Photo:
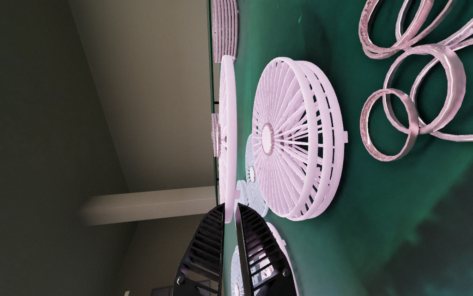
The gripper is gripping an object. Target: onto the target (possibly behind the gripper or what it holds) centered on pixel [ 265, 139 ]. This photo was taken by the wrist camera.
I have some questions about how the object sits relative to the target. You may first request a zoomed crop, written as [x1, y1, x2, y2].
[130, 20, 340, 230]
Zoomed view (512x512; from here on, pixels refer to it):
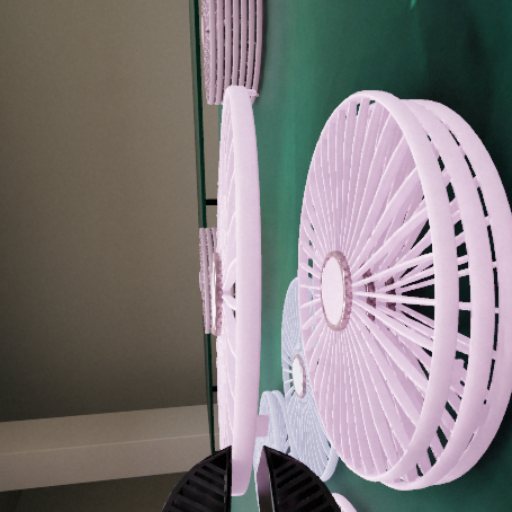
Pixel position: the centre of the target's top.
(330, 291)
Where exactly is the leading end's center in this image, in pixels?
(244, 294)
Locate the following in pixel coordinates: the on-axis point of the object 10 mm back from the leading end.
(218, 294)
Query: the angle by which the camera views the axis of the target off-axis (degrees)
72.1 deg
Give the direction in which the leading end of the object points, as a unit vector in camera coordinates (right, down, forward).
[0.99, 0.00, 0.13]
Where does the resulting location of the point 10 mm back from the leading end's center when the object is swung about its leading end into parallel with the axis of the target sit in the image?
(218, 295)
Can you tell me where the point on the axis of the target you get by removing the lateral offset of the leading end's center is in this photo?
(245, 295)
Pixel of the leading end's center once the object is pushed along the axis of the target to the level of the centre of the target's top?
(330, 290)
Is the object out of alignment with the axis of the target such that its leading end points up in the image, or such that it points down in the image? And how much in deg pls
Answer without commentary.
Down, 3.1 deg
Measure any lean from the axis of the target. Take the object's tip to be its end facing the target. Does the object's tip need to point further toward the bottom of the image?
No
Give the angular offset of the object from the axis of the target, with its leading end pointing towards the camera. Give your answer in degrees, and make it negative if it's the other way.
1.4
